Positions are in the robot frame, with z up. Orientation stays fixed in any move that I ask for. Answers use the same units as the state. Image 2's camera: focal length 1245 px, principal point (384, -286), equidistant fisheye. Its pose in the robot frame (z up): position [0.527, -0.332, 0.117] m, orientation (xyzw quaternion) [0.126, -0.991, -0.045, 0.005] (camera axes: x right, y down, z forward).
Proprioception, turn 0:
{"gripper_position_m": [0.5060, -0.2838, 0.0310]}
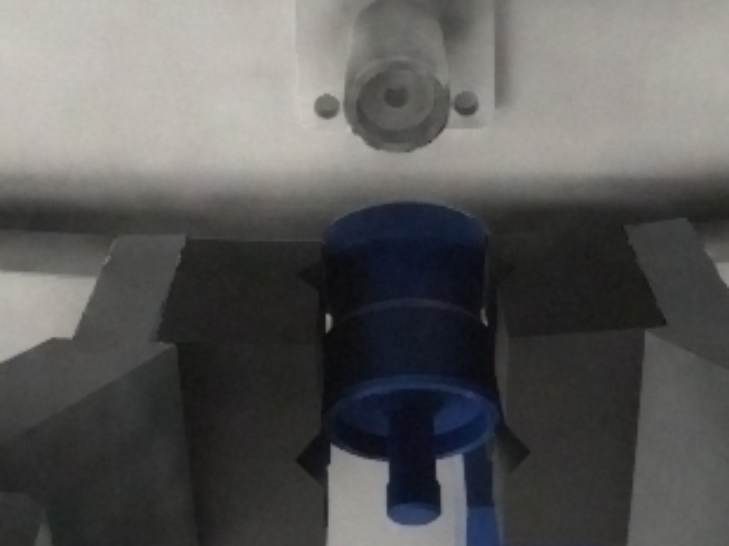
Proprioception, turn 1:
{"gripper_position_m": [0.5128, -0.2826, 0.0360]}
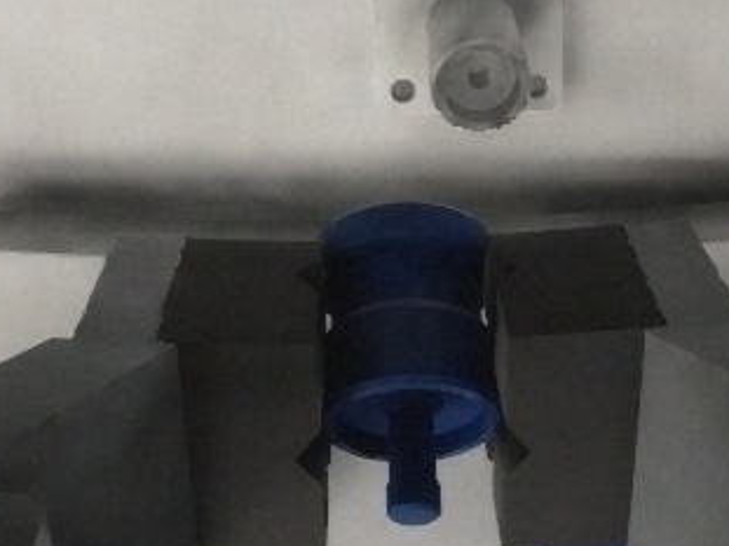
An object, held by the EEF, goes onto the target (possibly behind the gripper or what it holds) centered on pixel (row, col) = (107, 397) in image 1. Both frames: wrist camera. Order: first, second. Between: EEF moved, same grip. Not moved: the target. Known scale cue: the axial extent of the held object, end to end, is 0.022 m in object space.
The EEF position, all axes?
[0.5128, -0.2826, 0.0360]
